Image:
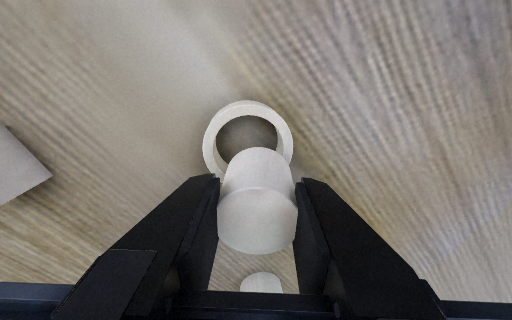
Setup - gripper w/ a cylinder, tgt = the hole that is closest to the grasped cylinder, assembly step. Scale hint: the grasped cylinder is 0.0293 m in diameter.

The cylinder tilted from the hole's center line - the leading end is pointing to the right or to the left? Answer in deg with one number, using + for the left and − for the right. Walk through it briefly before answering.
Leading end at (258, 176)
30 mm back along its center line: (256, 223)
If it were straight, that would be at (268, 217)
The difference has a component of 12.7 px to the left
At about 3.04 px/mm, that's 12.7 / 3.04 = 4.2 mm
Its back end leans asin(4.2 / 30) = 8° that way, so its leading end points to the right
Final answer: -8
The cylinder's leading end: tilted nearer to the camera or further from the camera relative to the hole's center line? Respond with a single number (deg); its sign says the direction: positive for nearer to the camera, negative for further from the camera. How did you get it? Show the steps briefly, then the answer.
Leading end at (258, 176)
30 mm back along its center line: (256, 223)
If it were straight, that would be at (268, 217)
The difference has a component of 3.5 px further from the camera
At about 2.46 px/mm, that's 3.5 / 2.46 = 1.4 mm
Its back end leans asin(1.4 / 30) = 3° that way, so its leading end points nearer to the camera
Final answer: +3
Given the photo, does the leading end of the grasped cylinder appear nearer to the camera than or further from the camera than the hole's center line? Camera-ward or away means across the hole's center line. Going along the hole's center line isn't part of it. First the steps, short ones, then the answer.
Leading end at (258, 176), hole at (248, 151)
Gap along the axis ≈ 4.8 mm
Pushed straight in, it lands at (257, 171)
Its miss has a component of 22.0 px further from the camera
Scale that way ≈ 1.96 px/mm
Offset = 22.0 / 1.96 = 11.2 mm
Final answer: further
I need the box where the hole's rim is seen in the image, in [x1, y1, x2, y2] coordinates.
[212, 115, 283, 182]
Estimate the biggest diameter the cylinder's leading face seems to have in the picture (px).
64
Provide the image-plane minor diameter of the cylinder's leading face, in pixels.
55
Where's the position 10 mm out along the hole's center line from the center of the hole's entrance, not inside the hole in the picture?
(250, 159)
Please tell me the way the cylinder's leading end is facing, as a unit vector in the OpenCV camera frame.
[0.03, -0.45, 0.89]
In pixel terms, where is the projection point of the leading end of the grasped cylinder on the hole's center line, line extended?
(249, 154)
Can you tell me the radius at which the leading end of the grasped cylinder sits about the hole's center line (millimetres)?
11.4
